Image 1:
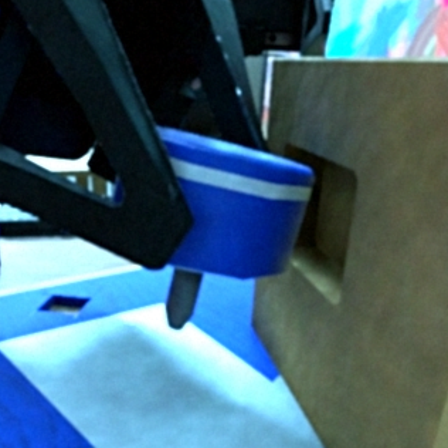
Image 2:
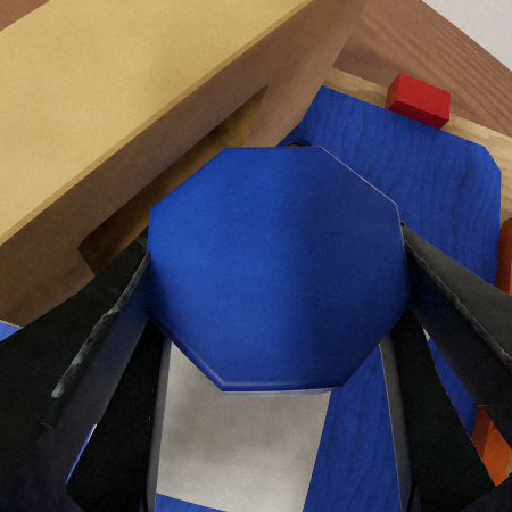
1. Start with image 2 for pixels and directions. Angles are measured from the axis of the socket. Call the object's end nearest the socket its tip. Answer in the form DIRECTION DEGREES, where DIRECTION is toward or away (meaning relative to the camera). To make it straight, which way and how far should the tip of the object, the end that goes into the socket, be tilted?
toward 12
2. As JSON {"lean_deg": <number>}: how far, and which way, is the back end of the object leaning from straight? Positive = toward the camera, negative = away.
{"lean_deg": 12}
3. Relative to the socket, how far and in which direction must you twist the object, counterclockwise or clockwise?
Twist it 3° clockwise.
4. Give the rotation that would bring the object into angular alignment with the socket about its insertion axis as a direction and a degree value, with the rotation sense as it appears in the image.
clockwise 3 deg
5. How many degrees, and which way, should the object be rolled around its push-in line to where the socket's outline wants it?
3° clockwise.
